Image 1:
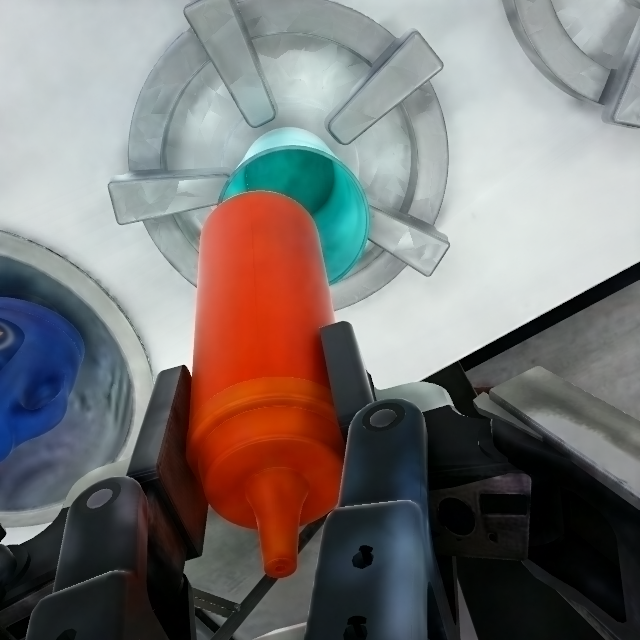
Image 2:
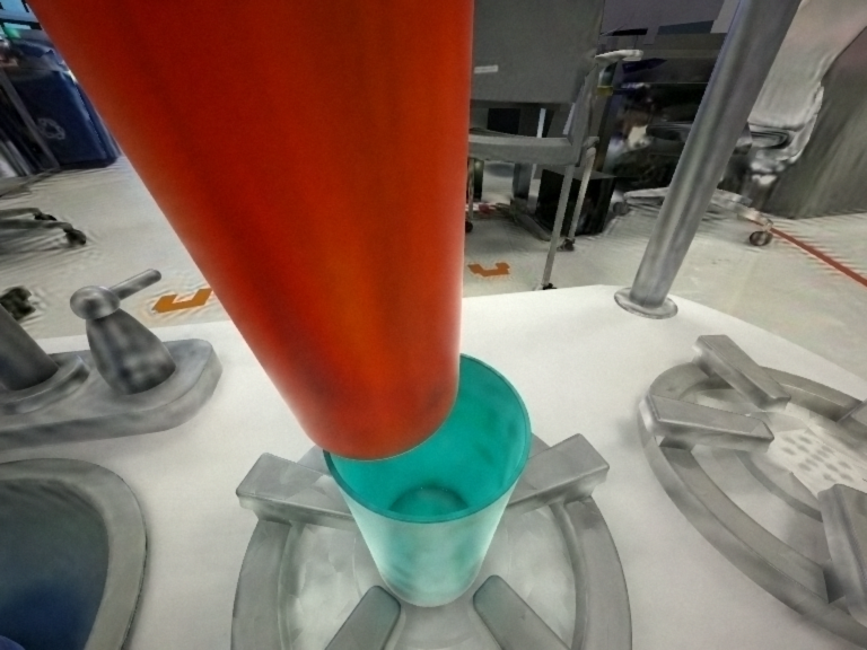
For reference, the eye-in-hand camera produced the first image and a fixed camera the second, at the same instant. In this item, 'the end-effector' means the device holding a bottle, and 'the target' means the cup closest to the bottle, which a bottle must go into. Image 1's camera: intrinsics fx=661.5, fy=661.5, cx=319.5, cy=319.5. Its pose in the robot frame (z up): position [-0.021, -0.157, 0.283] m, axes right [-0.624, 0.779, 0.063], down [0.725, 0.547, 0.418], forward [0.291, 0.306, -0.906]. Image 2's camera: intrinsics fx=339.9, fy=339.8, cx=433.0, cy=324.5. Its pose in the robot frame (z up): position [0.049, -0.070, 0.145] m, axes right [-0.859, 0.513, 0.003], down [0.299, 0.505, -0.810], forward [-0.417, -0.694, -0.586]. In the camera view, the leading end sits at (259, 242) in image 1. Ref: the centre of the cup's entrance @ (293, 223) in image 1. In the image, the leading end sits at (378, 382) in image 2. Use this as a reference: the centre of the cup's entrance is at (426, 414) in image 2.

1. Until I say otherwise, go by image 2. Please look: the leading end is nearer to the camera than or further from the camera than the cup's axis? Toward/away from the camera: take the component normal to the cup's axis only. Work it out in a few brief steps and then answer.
Image 2: leading end at (378, 382), cup at (426, 414)
Image 1: leading end at (259, 242), cup at (293, 223)
Let g be the gap along the axis, d the offset away from image 2's camera, and s the offset to the right in image 2
s ≈ -10.6 mm
In image 2 it looks 7.2 mm out along the axis: 0.63 g + 0.77 d + 0.08 s = 7.2
In image 1 it looks 4.7 mm out along the axis: 0.28 g - 0.88 d - 0.38 s = 4.7
Solving: g = 9.9 mm, d = 2.4 mm
=> Further
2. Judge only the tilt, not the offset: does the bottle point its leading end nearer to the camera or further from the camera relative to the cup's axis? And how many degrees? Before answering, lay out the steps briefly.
If it were straight, the bottle would be seen about 45° from end-on
It's seen about 33° from end-on
Its back end leans 45 - 33 = 12° nearer to the camera, so its leading end points further from the camera
=> 12 deg further
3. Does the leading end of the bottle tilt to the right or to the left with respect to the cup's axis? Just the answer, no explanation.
Right
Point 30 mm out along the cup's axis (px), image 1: (296, 255)
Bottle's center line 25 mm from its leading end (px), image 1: (263, 289)
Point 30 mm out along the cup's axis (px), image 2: (425, 309)
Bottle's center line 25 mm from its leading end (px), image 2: (356, 303)
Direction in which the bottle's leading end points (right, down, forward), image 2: [0.02, 0.66, 0.75]
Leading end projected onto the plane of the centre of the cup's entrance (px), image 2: (382, 410)
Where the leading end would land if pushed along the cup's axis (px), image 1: (260, 233)
